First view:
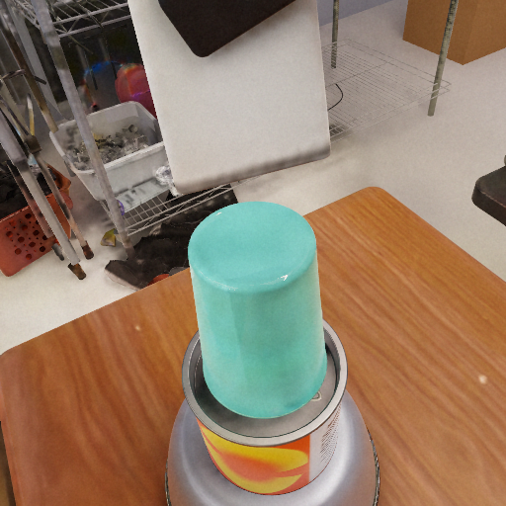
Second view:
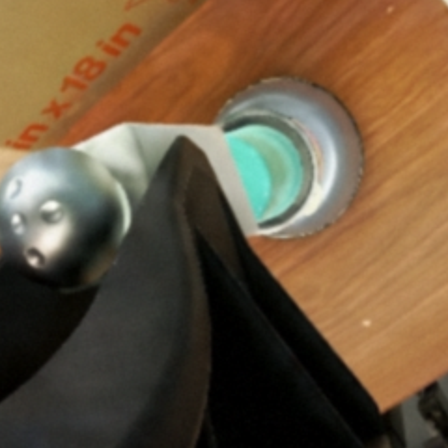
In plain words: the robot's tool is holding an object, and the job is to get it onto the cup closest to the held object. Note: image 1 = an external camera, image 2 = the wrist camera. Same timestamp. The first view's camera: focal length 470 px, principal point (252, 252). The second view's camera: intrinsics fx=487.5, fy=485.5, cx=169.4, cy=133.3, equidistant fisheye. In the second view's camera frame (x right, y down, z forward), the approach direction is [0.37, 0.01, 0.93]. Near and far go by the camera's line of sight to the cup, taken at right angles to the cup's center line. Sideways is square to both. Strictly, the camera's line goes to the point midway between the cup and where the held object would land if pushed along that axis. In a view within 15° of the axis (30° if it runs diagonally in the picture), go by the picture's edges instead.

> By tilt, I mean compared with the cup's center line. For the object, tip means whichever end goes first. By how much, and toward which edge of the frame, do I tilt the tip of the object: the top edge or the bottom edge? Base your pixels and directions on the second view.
4° toward the top edge
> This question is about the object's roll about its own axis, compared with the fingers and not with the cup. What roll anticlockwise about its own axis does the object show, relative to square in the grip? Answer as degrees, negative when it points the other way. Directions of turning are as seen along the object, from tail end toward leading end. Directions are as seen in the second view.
-1
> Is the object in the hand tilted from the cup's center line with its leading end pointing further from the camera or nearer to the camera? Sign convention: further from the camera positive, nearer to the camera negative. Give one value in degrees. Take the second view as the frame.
0
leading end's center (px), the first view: (240, 136)
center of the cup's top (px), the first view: (251, 239)
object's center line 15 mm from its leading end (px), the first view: (229, 77)
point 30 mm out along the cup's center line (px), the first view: (241, 154)
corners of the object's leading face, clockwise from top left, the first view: (163, 118), (289, 87), (333, 158), (178, 198)
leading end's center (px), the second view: (190, 197)
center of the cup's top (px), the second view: (220, 186)
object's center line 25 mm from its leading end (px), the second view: (157, 202)
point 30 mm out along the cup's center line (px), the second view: (195, 194)
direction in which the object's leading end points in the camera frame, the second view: [0.39, 0.06, 0.92]
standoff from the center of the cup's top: 35.1 mm
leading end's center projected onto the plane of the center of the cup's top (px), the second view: (220, 186)
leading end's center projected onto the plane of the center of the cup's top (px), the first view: (251, 240)
